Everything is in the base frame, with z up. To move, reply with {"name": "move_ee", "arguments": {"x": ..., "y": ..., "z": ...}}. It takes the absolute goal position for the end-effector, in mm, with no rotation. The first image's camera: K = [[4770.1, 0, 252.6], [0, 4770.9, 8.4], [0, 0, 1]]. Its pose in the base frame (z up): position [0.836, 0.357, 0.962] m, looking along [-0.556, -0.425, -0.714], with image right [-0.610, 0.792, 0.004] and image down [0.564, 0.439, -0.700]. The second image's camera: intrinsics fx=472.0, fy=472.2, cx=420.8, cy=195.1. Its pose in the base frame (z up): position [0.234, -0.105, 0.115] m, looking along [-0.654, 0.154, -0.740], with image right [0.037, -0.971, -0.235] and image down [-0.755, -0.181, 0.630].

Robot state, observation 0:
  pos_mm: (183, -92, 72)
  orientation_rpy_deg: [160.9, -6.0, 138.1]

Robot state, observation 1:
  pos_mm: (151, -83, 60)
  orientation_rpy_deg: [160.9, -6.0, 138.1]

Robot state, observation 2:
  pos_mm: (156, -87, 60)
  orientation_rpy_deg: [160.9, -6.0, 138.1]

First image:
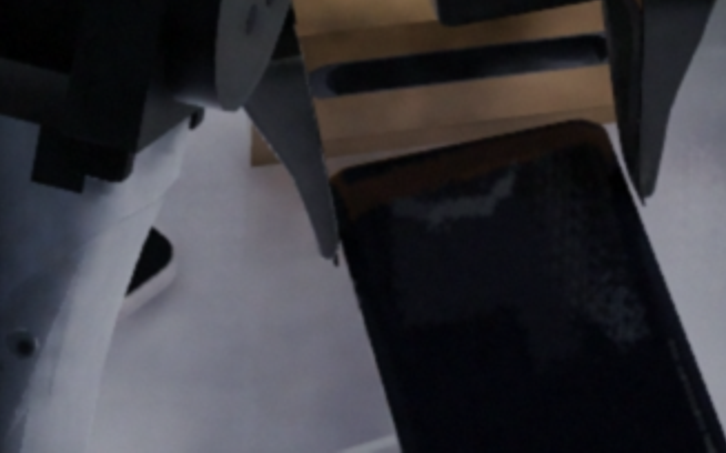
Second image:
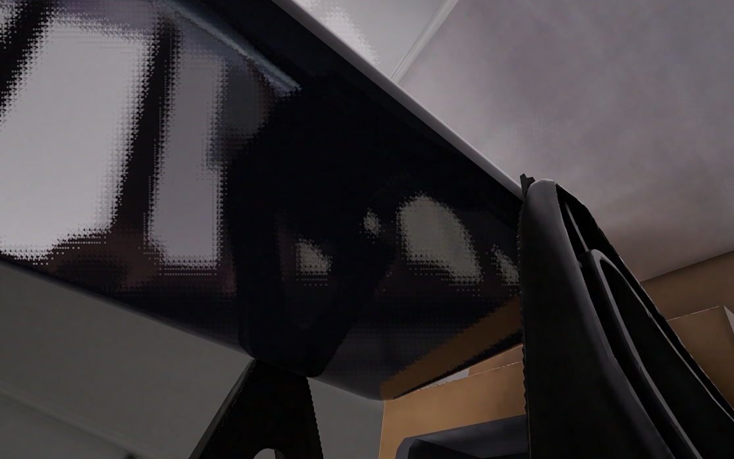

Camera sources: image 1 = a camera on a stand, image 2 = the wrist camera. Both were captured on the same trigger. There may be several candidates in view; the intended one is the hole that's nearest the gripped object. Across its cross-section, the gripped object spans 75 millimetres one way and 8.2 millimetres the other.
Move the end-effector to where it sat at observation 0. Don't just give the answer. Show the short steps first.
Now at (156, -87, 60)
Move by (27, -5, 12)
x: 156 + 27 = 183
y: -87 - 5 = -92
z: 60 + 12 = 72
Final answer: {"name": "move_ee", "arguments": {"x": 183, "y": -92, "z": 72}}
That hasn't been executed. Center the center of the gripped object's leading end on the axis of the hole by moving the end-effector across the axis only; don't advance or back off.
{"name": "move_ee", "arguments": {"x": 149, "y": -86, "z": 75}}
